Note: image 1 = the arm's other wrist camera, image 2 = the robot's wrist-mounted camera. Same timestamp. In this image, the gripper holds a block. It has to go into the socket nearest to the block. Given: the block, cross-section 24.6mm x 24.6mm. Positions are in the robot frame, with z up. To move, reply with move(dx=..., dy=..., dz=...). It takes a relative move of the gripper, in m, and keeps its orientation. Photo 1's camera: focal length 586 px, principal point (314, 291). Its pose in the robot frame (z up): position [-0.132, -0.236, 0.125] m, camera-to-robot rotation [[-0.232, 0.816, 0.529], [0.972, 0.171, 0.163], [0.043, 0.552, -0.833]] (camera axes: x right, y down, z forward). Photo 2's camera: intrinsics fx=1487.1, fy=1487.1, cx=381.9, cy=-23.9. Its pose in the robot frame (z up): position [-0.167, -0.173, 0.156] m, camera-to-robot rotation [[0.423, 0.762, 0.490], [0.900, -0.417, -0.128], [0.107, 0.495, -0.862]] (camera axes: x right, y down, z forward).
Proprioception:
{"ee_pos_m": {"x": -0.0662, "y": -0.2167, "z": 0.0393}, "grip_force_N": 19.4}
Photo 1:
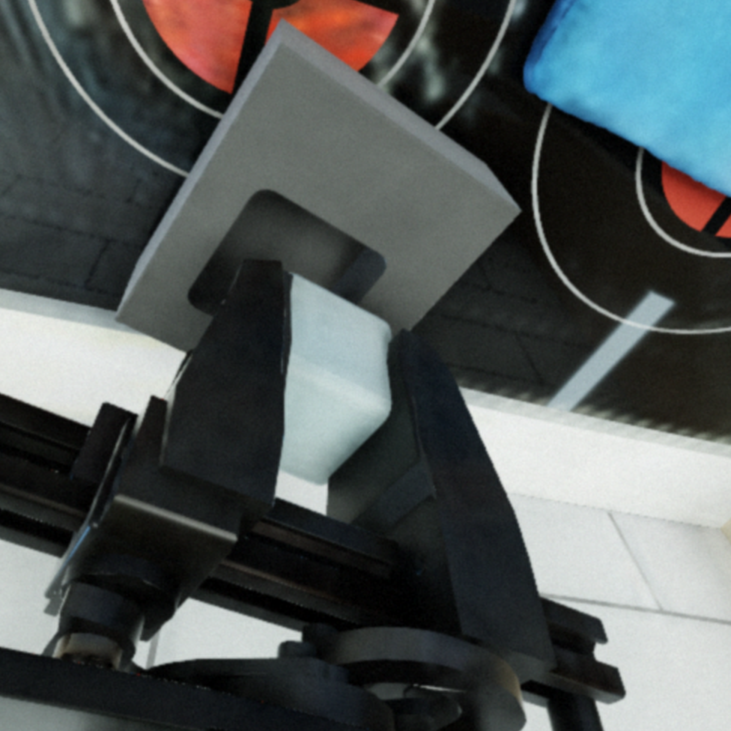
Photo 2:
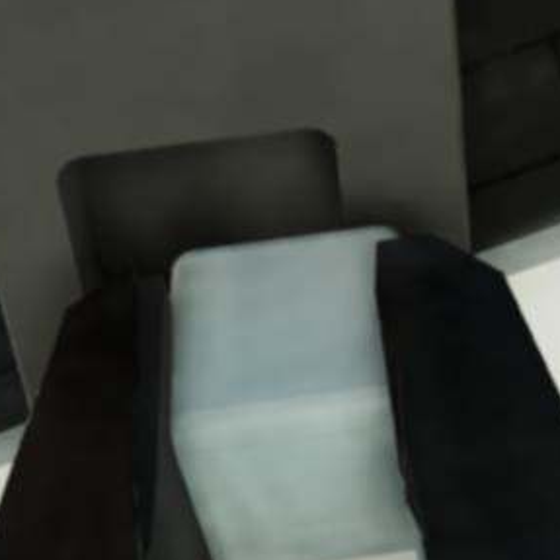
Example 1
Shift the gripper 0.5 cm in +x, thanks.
move(dx=0.0050, dy=0.0000, dz=0.0000)
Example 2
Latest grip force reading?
19.4 N
